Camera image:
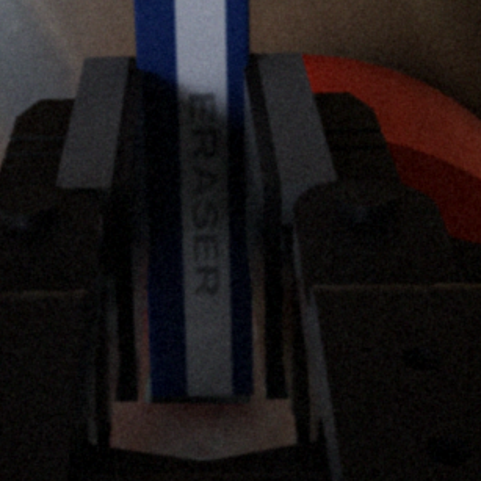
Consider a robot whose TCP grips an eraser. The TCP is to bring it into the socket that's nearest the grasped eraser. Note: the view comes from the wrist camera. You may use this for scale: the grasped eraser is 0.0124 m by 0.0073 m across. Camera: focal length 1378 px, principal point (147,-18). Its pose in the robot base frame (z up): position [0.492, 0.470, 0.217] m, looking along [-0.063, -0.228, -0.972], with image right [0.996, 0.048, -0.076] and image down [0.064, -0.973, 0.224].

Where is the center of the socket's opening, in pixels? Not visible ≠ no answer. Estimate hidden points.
(198,386)

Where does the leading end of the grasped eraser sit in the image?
(201,378)

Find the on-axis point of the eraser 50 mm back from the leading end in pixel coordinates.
(191,3)

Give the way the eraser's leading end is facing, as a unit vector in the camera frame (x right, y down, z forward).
[0.04, 0.93, 0.37]

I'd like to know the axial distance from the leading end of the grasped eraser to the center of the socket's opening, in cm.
0.33 cm

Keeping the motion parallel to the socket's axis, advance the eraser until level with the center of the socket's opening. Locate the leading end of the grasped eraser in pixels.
(202,403)

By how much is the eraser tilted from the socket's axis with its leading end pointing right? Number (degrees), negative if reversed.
0

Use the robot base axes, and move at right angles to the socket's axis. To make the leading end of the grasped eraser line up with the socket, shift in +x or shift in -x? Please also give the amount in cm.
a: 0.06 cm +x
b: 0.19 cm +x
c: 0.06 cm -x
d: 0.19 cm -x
c

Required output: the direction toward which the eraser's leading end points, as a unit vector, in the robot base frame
[0.07, -0.99, -0.15]

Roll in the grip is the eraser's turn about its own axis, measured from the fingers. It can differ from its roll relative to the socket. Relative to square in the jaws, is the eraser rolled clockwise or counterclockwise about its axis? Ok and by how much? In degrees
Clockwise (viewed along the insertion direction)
0°

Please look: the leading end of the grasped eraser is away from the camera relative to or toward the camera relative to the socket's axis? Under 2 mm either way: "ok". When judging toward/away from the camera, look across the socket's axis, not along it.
toward

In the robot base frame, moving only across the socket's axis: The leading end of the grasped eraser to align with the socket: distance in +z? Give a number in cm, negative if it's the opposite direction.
-0.41

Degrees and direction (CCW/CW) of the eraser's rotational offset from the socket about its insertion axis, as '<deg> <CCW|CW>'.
4 CCW

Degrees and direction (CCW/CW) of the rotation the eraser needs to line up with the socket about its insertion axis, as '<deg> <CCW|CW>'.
4 CW

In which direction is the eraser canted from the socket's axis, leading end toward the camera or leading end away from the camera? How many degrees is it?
away, 9°
